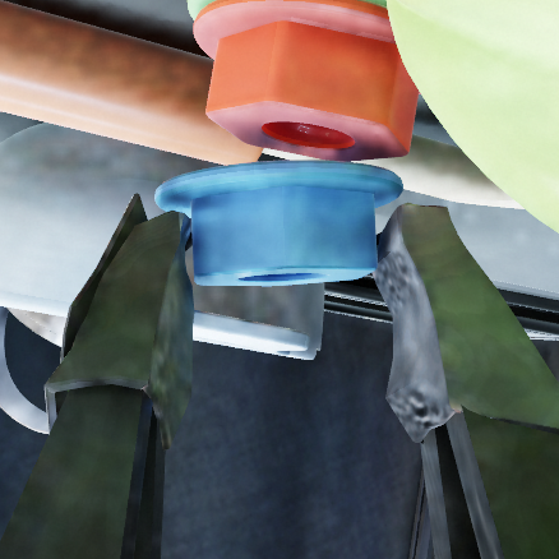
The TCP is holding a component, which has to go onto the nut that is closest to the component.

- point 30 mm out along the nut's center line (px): [269, 366]
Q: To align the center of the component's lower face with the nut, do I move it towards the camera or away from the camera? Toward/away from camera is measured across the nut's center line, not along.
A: towards
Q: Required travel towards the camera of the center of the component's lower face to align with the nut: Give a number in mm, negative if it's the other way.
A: 9
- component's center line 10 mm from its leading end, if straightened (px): [266, 255]
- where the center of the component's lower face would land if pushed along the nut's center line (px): [284, 149]
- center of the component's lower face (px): [278, 185]
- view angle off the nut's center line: 76 degrees
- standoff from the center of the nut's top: 5 mm
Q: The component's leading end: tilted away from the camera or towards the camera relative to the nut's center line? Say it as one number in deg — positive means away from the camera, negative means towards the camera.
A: 1
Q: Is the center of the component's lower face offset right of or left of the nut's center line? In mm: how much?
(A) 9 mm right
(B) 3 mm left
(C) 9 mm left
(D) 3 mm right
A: B
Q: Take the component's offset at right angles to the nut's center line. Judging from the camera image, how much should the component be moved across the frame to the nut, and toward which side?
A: 3 mm toward the right
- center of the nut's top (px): [308, 136]
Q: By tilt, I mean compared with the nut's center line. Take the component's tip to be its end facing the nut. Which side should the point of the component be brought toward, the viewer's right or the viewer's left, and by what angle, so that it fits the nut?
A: The viewer's right, 12°
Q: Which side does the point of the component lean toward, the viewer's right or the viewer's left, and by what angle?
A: The viewer's left, 12°
